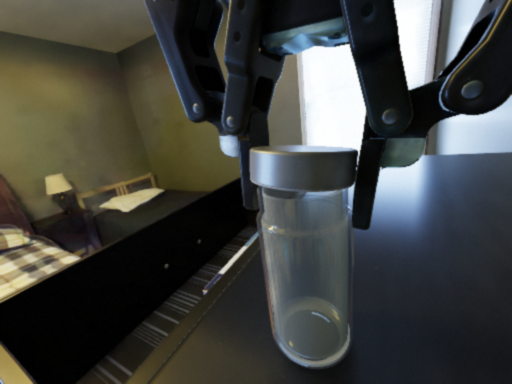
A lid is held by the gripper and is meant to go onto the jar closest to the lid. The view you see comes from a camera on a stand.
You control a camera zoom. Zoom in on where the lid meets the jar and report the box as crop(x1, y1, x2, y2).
crop(210, 110, 380, 280)
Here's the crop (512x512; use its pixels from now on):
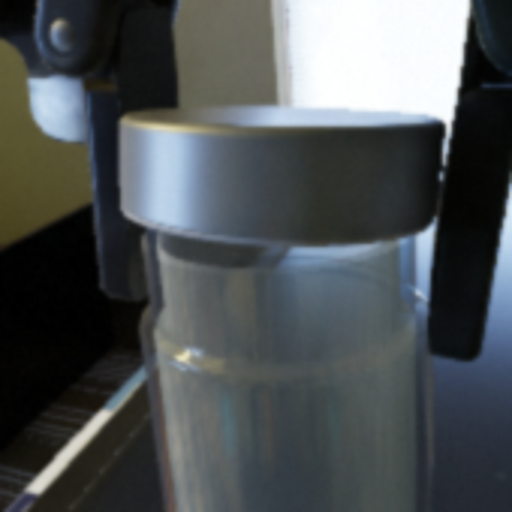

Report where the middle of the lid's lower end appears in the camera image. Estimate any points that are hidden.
[270, 208]

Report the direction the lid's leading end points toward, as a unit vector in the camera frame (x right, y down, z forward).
[0.00, 0.97, 0.26]

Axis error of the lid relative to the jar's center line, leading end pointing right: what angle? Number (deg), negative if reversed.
-7

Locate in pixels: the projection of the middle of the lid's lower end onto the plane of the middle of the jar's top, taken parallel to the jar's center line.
[277, 298]

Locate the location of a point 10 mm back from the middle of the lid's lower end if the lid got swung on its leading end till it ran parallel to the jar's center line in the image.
[266, 141]

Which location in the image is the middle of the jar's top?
[277, 299]

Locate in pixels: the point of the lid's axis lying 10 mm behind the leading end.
[274, 140]

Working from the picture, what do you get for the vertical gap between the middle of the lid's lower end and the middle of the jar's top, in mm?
14.6 mm

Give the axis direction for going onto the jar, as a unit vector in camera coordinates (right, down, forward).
[0.13, 0.94, 0.31]

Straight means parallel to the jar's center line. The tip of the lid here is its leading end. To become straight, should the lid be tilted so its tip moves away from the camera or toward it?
It should be tilted so its tip moves away from the camera.

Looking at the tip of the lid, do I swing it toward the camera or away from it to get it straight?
Away

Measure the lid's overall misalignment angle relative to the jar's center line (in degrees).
8°
